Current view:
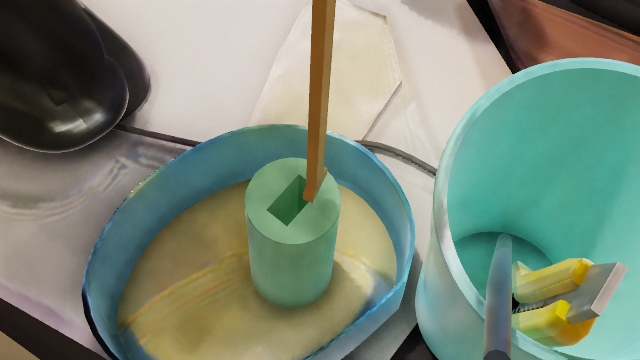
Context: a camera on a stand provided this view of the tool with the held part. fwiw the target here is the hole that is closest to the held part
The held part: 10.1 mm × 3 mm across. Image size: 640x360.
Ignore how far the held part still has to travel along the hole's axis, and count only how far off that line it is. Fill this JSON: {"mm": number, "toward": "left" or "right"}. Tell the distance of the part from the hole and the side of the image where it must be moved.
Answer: {"mm": 6.0, "toward": "left"}
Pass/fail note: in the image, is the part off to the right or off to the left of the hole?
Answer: Off to the right
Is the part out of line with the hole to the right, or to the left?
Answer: right
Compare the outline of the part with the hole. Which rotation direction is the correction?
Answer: Clockwise
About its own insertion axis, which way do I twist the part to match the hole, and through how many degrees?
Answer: Clockwise, through 15 degrees.
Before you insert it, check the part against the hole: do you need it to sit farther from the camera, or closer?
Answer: Farther
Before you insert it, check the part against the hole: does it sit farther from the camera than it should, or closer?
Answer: Closer
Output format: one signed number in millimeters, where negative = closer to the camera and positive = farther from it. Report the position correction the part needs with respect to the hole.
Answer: 0.8
